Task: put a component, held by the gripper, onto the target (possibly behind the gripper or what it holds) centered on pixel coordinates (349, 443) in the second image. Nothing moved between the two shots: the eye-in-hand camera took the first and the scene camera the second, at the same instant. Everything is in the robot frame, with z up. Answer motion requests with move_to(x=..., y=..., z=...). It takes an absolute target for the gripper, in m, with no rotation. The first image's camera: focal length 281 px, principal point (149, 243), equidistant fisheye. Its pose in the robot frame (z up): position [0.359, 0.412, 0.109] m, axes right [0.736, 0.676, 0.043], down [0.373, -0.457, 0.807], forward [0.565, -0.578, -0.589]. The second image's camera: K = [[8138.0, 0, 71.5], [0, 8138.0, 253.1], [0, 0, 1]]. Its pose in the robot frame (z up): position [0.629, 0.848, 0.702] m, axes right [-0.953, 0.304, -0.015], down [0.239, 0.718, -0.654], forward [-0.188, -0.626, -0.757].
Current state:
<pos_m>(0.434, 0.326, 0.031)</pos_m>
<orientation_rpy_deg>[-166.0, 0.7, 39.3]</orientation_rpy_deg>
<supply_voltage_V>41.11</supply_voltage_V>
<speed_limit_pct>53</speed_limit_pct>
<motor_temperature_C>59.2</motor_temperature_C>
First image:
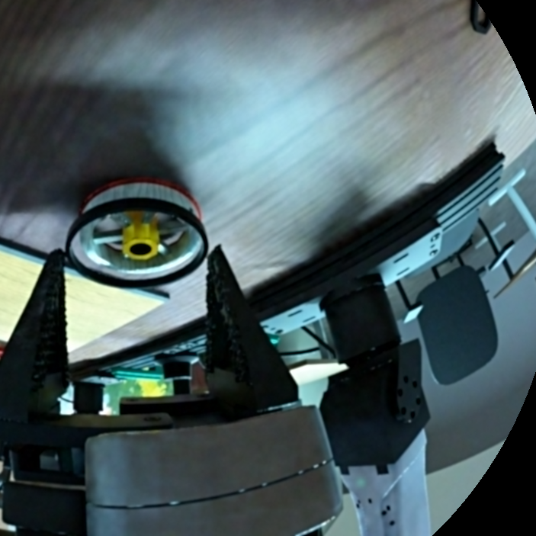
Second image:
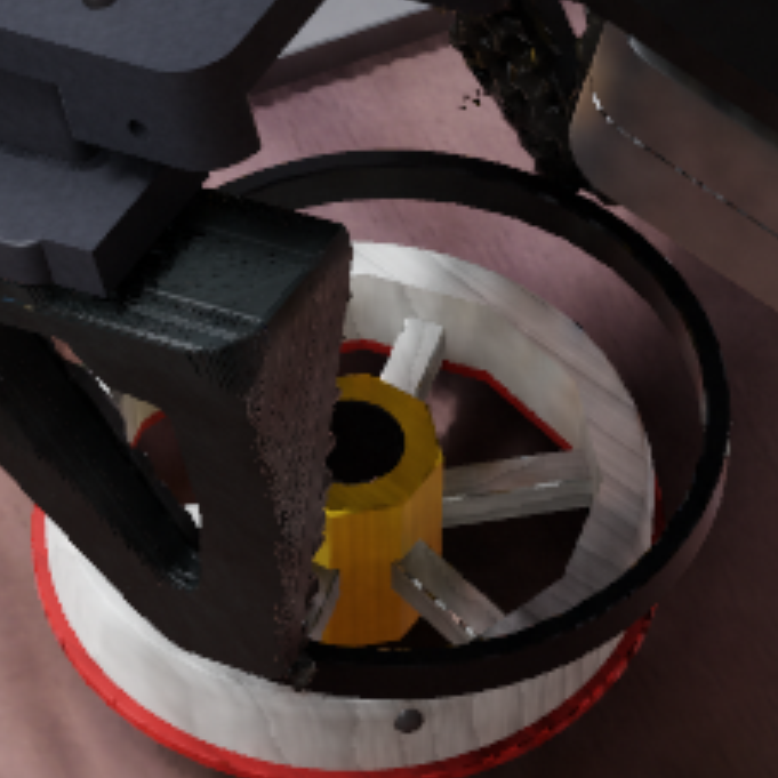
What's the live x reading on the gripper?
0.434
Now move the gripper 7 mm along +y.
move_to(x=0.434, y=0.333, z=0.031)
